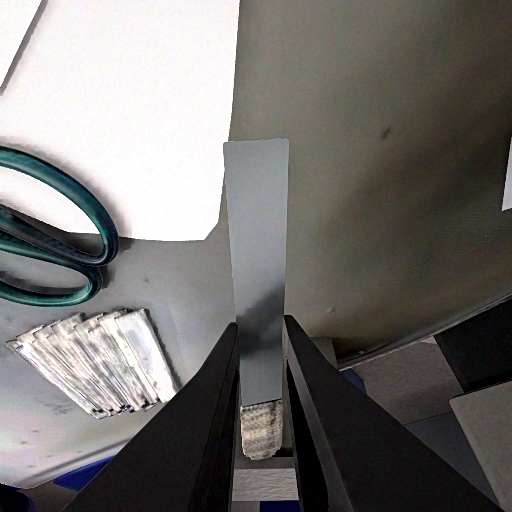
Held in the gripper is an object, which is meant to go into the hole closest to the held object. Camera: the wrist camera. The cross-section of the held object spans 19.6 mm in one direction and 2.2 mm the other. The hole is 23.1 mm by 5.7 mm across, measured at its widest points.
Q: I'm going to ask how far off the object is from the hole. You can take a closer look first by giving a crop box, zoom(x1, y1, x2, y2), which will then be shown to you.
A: zoom(190, 350, 350, 510)
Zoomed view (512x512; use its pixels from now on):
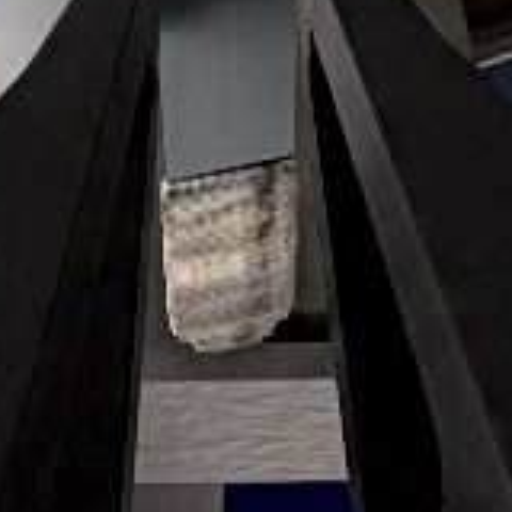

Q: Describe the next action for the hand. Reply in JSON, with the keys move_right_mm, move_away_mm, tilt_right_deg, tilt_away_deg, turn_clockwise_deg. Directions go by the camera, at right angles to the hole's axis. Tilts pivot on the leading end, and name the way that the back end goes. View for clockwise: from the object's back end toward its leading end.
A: {"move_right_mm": 13.0, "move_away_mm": 7.3, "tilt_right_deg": 0, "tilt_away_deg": -8, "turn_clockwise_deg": 12}

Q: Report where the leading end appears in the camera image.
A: [233, 341]

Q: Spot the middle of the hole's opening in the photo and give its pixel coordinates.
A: [313, 323]

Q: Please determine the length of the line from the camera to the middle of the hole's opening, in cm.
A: 19.7 cm

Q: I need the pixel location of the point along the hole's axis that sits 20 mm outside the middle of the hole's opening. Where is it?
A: [317, 272]

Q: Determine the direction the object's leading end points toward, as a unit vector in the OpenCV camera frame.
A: [0.02, 0.86, 0.51]

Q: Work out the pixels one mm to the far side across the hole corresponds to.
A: 6.6

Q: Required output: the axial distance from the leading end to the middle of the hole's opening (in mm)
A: 12

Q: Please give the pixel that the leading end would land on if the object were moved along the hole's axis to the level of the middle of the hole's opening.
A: [235, 369]

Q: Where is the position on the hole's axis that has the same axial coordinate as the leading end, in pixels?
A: [315, 294]

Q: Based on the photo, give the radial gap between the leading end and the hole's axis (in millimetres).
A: 15
